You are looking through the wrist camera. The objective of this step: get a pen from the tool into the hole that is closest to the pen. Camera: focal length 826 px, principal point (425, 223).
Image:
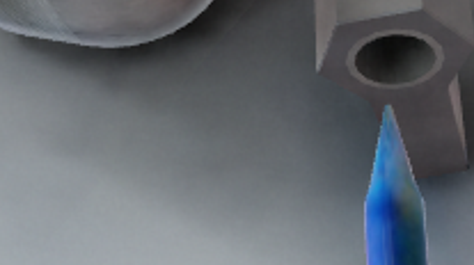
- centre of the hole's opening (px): (395, 60)
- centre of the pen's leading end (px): (388, 106)
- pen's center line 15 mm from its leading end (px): (393, 185)
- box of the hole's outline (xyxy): [354, 34, 436, 84]
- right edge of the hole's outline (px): (436, 57)
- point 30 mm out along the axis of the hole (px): (408, 220)
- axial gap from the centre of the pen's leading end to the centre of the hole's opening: 7 mm
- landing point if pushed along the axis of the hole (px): (385, 69)
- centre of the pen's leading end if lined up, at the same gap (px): (398, 97)

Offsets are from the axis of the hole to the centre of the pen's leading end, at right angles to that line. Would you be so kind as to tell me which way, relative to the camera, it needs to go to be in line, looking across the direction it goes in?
Toward the camera

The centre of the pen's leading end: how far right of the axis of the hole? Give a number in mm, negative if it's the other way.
-2

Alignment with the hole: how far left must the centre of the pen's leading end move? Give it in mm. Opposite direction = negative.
-2
